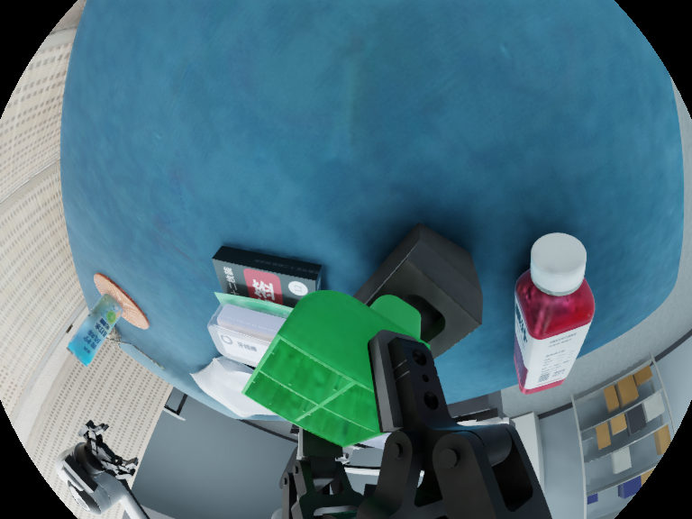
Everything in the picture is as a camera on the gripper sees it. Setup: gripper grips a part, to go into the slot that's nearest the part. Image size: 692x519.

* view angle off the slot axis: 40.9 degrees
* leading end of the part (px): (375, 333)
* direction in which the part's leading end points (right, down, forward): [0.25, -0.46, 0.85]
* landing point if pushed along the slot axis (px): (378, 328)

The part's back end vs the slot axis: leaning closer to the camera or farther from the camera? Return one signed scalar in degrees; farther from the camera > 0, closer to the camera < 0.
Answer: 1.1
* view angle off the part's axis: 44.9 degrees

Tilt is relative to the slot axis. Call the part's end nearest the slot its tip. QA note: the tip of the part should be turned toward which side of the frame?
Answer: Right

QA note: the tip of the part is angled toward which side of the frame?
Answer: Left
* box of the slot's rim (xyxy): [359, 294, 445, 367]
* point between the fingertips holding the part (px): (349, 376)
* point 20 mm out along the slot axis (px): (387, 357)

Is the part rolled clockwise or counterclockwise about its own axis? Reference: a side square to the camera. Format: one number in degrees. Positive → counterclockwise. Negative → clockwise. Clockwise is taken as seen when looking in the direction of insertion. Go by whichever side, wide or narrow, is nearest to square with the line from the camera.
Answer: -25.2
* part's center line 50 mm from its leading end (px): (356, 406)
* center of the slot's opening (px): (398, 335)
